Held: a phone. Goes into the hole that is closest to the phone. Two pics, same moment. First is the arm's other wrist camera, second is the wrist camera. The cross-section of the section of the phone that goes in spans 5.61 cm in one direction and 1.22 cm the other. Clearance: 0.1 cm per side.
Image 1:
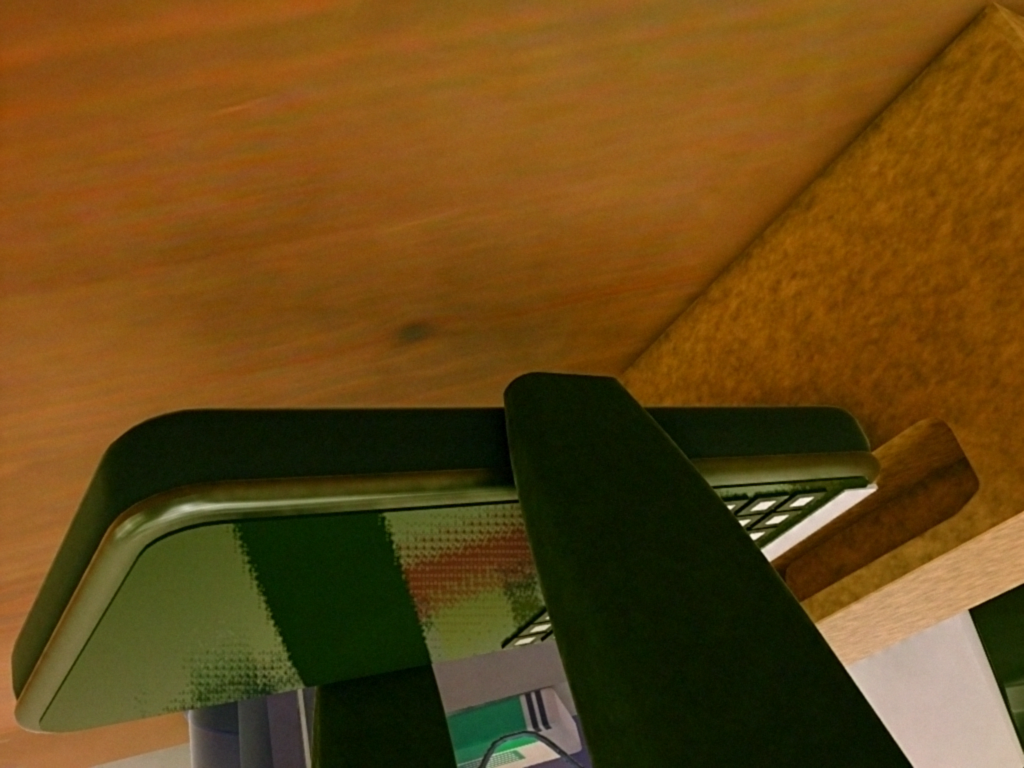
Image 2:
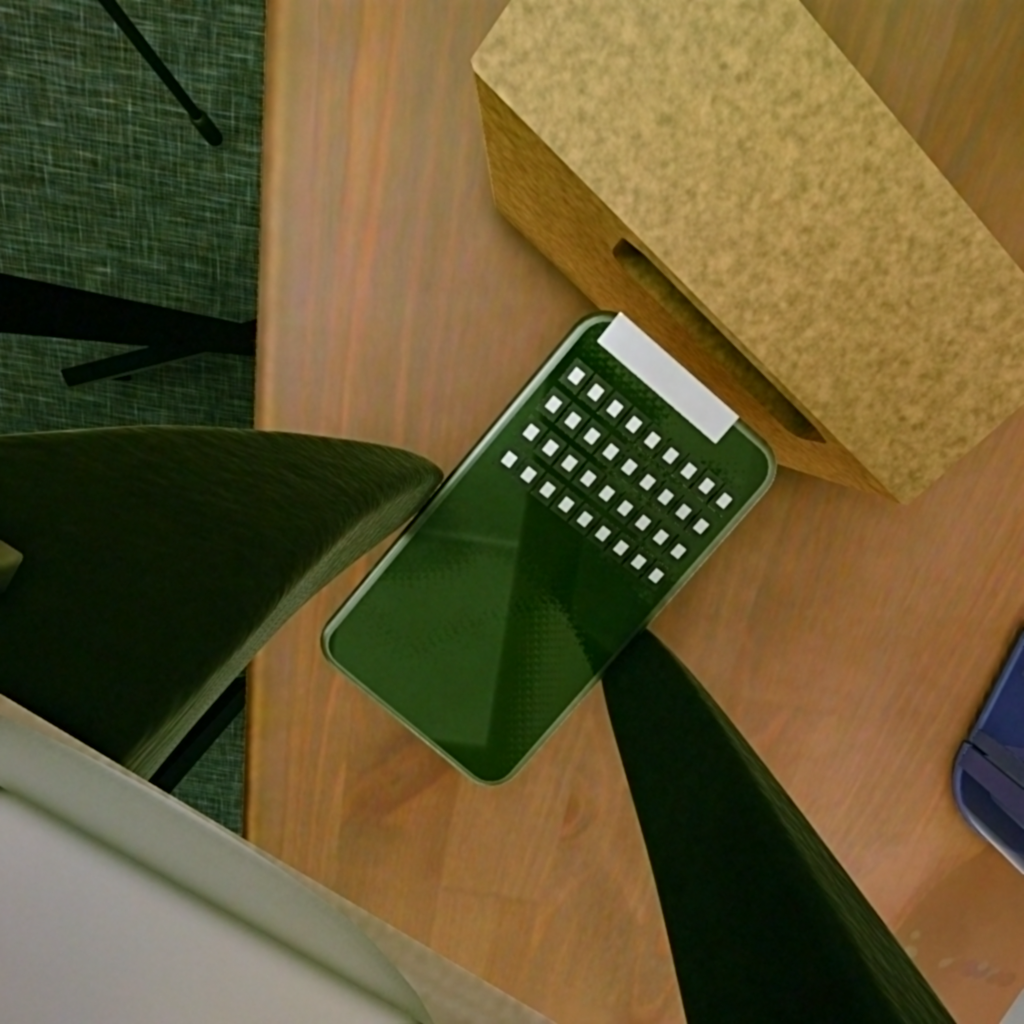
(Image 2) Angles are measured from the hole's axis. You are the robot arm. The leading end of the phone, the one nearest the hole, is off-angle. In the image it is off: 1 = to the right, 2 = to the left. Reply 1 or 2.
2
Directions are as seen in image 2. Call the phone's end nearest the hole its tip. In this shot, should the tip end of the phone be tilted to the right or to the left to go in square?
It should be tilted to the right.
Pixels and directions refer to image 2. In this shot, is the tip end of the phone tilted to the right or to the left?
It's tilted to the left.
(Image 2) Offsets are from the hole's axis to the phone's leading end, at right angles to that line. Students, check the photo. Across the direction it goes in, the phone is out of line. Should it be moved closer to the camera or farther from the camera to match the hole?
Closer
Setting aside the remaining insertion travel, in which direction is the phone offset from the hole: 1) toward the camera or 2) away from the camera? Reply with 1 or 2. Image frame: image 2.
2
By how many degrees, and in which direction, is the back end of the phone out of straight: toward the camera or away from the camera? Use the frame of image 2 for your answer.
3°, toward the camera
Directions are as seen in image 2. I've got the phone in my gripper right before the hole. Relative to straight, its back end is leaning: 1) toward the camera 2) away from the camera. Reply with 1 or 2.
1
